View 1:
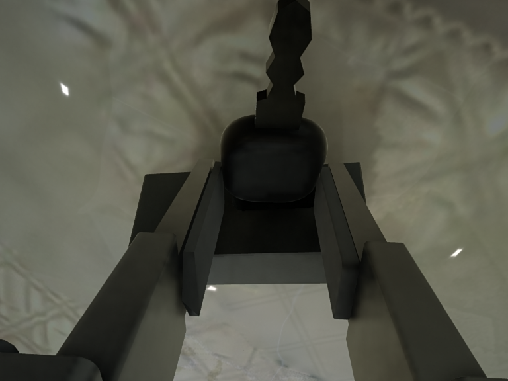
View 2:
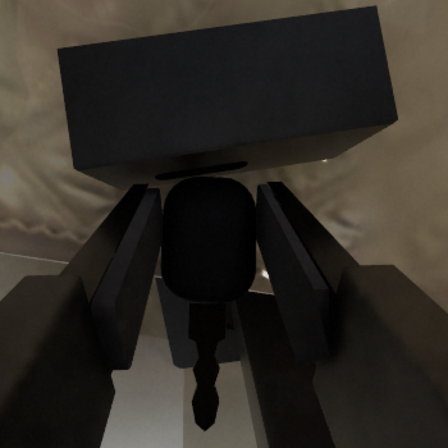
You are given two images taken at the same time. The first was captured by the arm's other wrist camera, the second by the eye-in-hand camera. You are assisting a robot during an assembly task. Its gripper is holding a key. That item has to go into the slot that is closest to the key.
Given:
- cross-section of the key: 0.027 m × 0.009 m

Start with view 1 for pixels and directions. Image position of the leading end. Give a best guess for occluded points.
(266, 192)
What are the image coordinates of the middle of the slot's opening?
(275, 195)
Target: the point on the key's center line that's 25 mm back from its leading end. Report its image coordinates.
(273, 150)
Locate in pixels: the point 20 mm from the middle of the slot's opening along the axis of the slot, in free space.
(268, 158)
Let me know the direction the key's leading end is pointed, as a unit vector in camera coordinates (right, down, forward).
[-0.04, 0.44, 0.90]
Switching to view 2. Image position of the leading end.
(210, 178)
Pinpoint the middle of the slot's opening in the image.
(201, 171)
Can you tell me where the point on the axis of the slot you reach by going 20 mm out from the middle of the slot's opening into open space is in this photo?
(212, 237)
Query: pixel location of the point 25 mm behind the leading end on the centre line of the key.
(208, 263)
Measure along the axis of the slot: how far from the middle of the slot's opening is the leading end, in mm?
2 mm
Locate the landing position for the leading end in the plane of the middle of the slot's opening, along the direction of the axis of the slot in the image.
(209, 169)
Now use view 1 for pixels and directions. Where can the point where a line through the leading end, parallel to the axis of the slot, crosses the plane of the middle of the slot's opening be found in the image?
(267, 196)
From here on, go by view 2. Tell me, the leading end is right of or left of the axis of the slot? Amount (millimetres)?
2 mm right
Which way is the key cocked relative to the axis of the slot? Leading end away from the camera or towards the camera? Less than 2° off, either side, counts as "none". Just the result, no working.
away
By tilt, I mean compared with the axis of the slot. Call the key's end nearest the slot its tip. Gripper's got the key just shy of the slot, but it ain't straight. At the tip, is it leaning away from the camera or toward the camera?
Away
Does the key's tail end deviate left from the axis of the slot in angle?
yes
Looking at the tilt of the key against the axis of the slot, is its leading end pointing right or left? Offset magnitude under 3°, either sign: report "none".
right
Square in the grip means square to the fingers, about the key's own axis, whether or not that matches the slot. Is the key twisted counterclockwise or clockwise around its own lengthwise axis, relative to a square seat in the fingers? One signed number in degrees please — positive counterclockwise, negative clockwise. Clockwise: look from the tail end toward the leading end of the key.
1
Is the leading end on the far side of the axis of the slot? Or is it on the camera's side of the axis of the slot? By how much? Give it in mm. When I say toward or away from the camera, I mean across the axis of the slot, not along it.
0 mm
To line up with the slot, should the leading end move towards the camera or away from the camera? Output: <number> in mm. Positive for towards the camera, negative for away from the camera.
0
